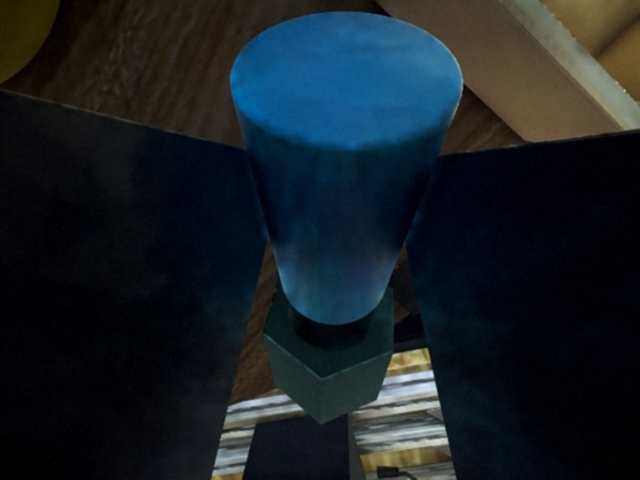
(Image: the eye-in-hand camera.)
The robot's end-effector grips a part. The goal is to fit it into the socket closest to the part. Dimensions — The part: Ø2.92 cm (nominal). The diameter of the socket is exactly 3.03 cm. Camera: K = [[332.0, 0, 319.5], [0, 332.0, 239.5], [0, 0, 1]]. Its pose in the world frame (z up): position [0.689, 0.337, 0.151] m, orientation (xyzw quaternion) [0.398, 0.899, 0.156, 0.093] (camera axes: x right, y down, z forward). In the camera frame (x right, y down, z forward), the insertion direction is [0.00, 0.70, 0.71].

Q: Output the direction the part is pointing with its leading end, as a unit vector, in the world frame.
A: [0.60, 0.52, -0.61]

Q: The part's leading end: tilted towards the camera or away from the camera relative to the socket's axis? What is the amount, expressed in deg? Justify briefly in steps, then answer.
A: If it were straight, the part would be seen about 39° from end-on
It's seen about 26° from end-on
Its back end leans 39 - 26 = 13° towards the camera, so its leading end points away from the camera
Final answer: 13 degrees away

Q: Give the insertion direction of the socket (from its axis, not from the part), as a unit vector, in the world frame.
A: [0.69, 0.59, -0.42]

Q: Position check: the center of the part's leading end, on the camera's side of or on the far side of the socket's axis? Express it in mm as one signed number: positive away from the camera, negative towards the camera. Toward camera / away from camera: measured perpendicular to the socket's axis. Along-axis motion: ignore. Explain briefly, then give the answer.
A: Leading end at [333, 273], socket at [331, 309]
Gap along the axis ≈ 27.9 mm
Pushed straight in, it lands at [331, 325]
Its miss has a component of 16.3 px towards the camera
Scale that way ≈ 2.53 px/mm
Offset = 16.3 / 2.53 = 6.4 mm
Final answer: -6.4

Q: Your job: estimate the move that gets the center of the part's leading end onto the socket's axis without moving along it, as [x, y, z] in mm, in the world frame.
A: [-2.0, -1.8, -5.9]

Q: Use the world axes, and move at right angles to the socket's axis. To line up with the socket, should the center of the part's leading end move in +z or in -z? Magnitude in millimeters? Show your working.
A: Move right ≈ -0.2 mm, along [-0.64, 0.77, 0.02]
Move away from the camera ≈ 6.4 mm, along [-0.33, -0.26, -0.91]
z: -0.2 × 0.02 + 6.4 × -0.91 = -5.8 mm
Final answer: 5.8 mm -z

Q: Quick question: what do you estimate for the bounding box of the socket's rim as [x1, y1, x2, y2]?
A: [288, 275, 374, 349]

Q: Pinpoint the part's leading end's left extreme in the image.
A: [281, 271]

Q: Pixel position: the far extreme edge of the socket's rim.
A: [333, 275]

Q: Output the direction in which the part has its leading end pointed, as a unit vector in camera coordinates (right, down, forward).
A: [0.01, 0.52, 0.85]

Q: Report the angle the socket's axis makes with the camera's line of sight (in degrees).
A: 33

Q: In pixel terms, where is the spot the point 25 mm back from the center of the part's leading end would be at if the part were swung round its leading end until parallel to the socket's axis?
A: [337, 204]

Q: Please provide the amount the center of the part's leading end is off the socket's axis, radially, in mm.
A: 6.4
